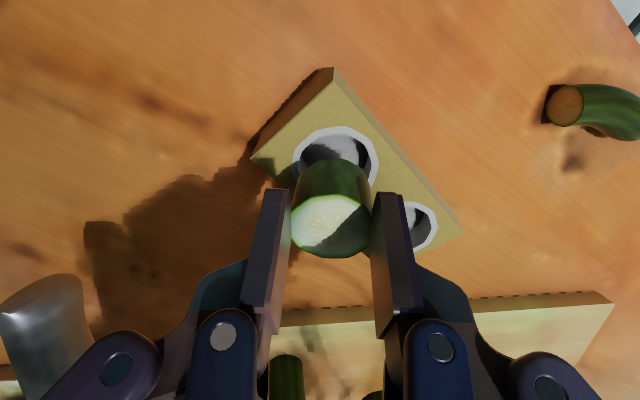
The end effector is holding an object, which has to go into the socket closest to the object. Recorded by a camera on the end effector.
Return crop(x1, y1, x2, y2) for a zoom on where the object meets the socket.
crop(230, 100, 410, 280)
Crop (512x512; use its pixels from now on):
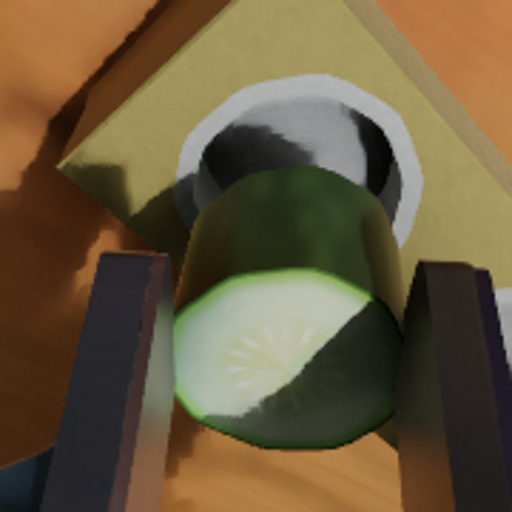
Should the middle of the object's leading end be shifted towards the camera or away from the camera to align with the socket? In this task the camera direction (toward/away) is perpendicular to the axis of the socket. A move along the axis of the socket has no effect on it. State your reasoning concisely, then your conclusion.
Leading end at [293, 259], socket at [298, 192]
Gap along the axis ≈ 14.0 mm
Pushed straight in, it lands at [295, 206]
Its miss has a component of 14.4 px away from the camera
Scale that way ≈ 5.4 px/mm
Offset = 14.4 / 5.4 = 2.7 mm
So: towards
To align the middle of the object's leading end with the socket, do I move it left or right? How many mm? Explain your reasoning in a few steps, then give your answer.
Leading end at [293, 259], socket at [298, 192]
Gap along the axis ≈ 14.0 mm
Pushed straight in, it lands at [295, 206]
Its miss has a component of 2.5 px left
Scale that way ≈ 6.36 px/mm
Offset = 2.5 / 6.36 = 0.4 mm
So: 0.4 mm right
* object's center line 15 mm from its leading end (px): [288, 327]
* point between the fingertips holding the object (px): [289, 304]
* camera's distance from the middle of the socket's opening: 12.5 cm
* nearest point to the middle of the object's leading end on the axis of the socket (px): [296, 244]
